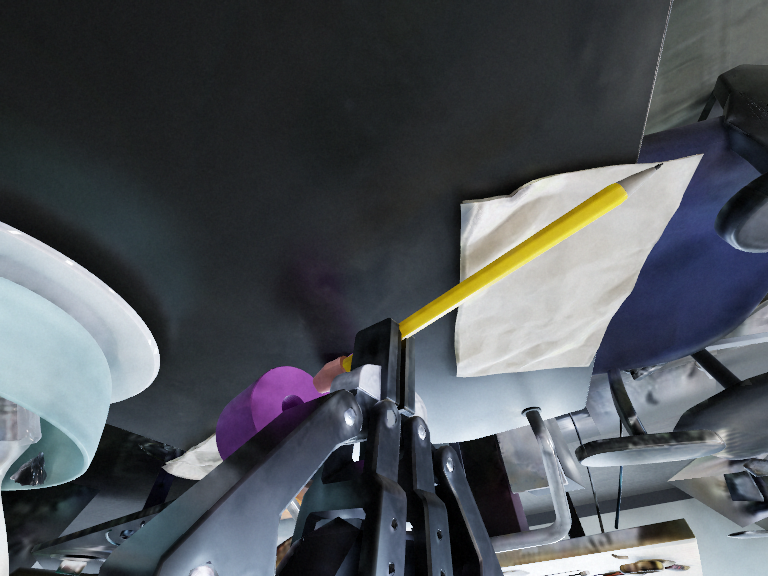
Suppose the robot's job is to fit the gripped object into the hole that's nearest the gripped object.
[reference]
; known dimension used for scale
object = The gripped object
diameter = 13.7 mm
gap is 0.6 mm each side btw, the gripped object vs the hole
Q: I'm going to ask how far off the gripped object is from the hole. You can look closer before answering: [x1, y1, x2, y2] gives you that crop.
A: [270, 340, 400, 470]
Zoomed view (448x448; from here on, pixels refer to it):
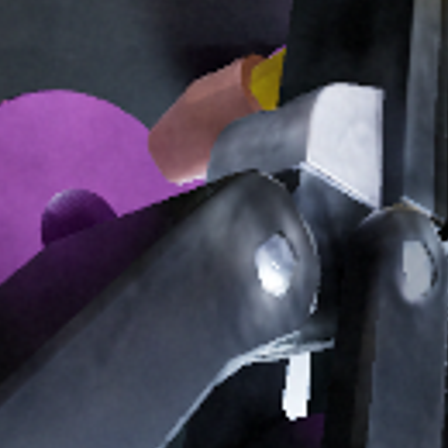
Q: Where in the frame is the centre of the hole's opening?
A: [83, 234]
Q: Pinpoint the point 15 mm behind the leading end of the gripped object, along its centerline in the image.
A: [232, 114]
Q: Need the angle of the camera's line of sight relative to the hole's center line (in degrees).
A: 38°
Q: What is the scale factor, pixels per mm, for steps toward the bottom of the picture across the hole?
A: 6.5
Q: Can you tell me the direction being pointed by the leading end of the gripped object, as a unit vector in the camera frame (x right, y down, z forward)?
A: [-0.76, 0.55, 0.36]
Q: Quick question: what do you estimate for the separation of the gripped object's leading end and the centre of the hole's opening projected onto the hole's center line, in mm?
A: 23 mm
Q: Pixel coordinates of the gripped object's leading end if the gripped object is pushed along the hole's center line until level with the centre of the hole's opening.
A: [72, 220]
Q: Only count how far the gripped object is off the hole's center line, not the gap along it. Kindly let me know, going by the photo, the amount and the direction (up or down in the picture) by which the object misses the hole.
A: Up, 3 mm
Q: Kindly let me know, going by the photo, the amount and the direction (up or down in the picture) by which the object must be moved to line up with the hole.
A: Down, 3 mm
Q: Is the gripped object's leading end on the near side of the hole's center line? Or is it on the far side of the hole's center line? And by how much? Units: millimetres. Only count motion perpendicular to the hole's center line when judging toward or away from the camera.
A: 0 mm
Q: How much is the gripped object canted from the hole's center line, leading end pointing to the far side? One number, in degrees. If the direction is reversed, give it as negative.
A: -7
